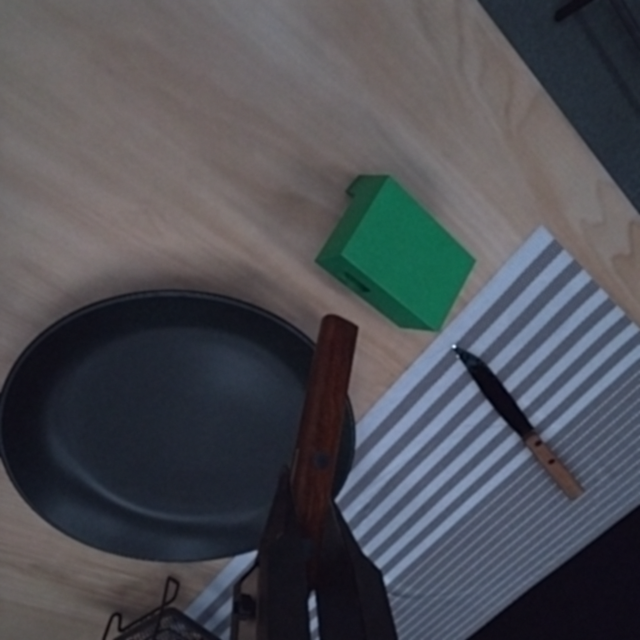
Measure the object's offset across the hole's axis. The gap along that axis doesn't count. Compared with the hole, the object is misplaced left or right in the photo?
Right
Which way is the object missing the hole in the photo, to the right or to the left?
It's missing it to the right.
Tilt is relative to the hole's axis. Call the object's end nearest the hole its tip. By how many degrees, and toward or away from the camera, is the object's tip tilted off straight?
24 degrees, away from the camera.
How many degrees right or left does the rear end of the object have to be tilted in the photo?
16° left.
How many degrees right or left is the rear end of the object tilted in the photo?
16° right.
